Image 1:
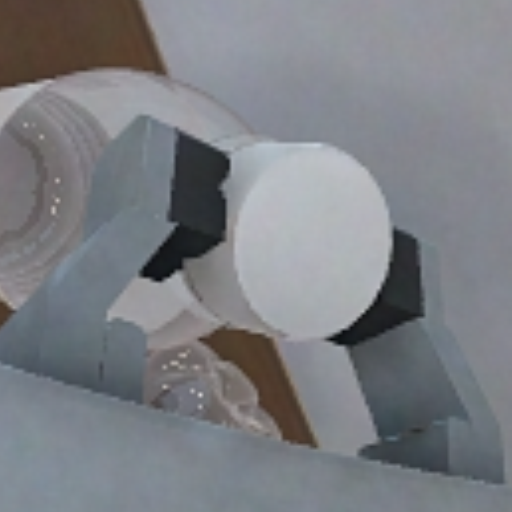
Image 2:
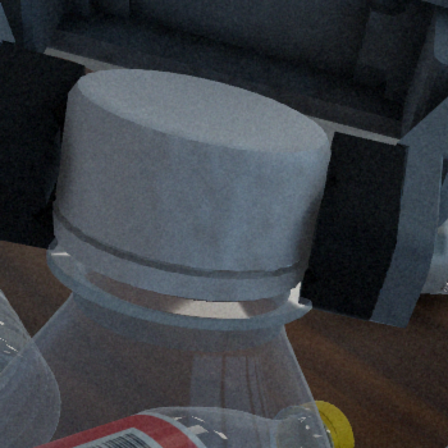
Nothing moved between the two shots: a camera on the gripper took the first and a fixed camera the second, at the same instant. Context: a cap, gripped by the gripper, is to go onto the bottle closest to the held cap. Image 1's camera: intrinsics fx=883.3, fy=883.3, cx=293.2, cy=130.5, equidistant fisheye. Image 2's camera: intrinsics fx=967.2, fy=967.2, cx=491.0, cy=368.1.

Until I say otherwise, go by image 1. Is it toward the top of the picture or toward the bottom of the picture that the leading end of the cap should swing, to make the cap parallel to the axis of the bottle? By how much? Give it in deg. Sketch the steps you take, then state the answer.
Leading end at (256, 235)
10 mm back along its center line: (288, 240)
If it were straight, that would be at (289, 241)
The difference has a component of 1.0 px toward the top of the picture
At about 6.31 px/mm, that's 1.0 / 6.31 = 0.2 mm
Its tail end leans asin(0.2 / 10) = 1° that way, so its leading end points toward the bottom of the picture
Final answer: 1° up
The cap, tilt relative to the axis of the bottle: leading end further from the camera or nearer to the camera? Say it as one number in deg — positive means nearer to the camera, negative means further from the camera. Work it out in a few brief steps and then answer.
If it were straight, the cap would be seen about 32° from end-on
It's seen about 31° from end-on
Its tail end leans 32 - 31 = 1° nearer to the camera, so its leading end points further from the camera
Final answer: -1
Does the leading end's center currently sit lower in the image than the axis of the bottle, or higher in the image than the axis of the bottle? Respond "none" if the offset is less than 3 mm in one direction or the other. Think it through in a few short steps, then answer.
Leading end at (256, 235), bottle at (249, 232)
Gap along the axis ≈ 1.3 mm
Pushed straight on, it lands at (252, 235)
Its miss has a component of 2.5 px toward the bottom of the picture
Scale that way ≈ 5.92 px/mm
Offset = 2.5 / 5.92 = 0.4 mm
Final answer: none
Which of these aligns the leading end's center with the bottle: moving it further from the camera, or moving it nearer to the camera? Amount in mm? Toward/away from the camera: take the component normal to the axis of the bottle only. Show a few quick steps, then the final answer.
Image 1: leading end at (256, 235), bottle at (249, 232)
Image 2: leading end at (185, 246), bottle at (189, 258)
Let g be the gap along the axis, d the offset away from image 1's camera, and s the offset downward in image 1
s ≈ 0.4 mm
In image 1 it looks 1.3 mm out along the axis: 0.52 g + 0.86 d = 1.3
In image 2 it looks 1.3 mm out along the axis: 0.93 g - 0.04 d + 0.37 s = 1.3
Solving: g = 1.3 mm, d = 0.7 mm
Final answer: 0.7 mm nearer
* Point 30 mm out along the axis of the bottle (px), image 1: (358, 249)
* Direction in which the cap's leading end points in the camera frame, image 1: [-0.55, 0.03, 0.84]
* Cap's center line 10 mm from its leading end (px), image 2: (197, 172)
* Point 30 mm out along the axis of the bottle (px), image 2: (226, 19)
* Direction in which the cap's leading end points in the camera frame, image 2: [-0.28, 0.87, 0.42]
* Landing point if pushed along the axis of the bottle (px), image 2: (184, 256)
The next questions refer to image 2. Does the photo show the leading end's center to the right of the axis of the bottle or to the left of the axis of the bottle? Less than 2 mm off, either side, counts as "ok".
ok
